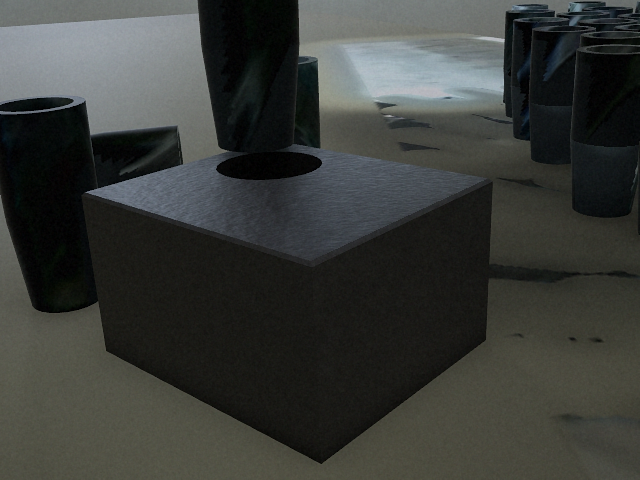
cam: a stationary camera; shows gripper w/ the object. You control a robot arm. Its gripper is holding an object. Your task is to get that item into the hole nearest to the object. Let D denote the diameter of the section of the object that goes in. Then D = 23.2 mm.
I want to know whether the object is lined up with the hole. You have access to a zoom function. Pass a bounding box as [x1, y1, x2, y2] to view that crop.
[130, 0, 380, 250]
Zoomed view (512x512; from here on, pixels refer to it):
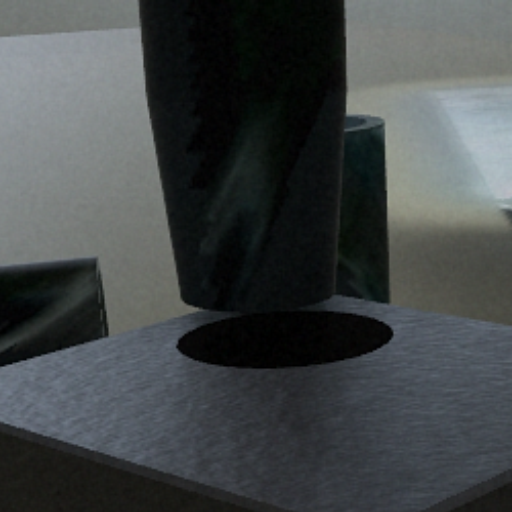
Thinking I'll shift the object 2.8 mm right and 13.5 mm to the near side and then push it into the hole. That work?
Yes. It's already straight, so go ahead.
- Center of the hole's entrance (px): [285, 337]
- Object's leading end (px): [258, 293]
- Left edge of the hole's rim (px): [175, 344]
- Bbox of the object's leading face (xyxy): [179, 276, 336, 312]
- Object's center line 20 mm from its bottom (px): [249, 126]
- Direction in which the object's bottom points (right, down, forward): [0.02, 0.94, 0.35]
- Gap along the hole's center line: 2.0 mm
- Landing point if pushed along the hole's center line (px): [259, 310]
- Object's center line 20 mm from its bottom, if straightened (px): [246, 127]
